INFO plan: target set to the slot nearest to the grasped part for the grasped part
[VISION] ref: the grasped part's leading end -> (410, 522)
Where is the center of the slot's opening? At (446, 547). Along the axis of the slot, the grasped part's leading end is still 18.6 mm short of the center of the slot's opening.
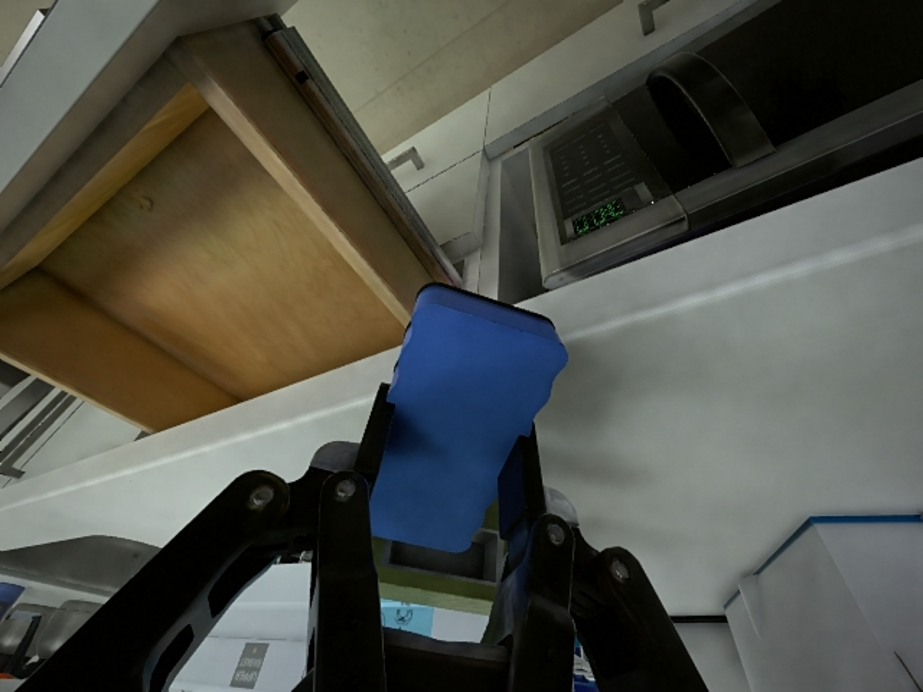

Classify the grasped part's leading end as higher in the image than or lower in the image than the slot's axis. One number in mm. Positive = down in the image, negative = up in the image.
-4.2

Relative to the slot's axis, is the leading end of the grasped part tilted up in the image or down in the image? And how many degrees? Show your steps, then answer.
Leading end at (410, 522)
50 mm back along its center line: (444, 439)
If it were straight, that would be at (438, 478)
The difference has a component of 43.9 px up in the image
At about 2.53 px/mm, that's 43.9 / 2.53 = 17.4 mm
Its back end leans asin(17.4 / 50) = 20° that way, so its leading end points down in the image
So: down, 20 deg

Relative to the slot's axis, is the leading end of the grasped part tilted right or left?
left

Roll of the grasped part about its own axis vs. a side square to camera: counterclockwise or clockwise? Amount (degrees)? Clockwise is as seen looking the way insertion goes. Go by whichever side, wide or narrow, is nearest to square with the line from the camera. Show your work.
Across its leading end, its midline runs from (359, 511) to (459, 533)
Square to the camera, that would run from (363, 502) to (458, 543)
So it's rolled about 13° counterclockwise
So: counterclockwise, 13 deg
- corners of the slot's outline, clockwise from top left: (397, 513), (497, 534), (496, 582), (387, 563)
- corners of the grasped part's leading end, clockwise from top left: (364, 492), (459, 513), (459, 555), (353, 532)
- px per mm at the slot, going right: 2.0
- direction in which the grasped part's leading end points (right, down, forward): [-0.32, 0.85, 0.42]
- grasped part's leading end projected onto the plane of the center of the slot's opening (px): (402, 534)
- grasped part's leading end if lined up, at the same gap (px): (456, 536)
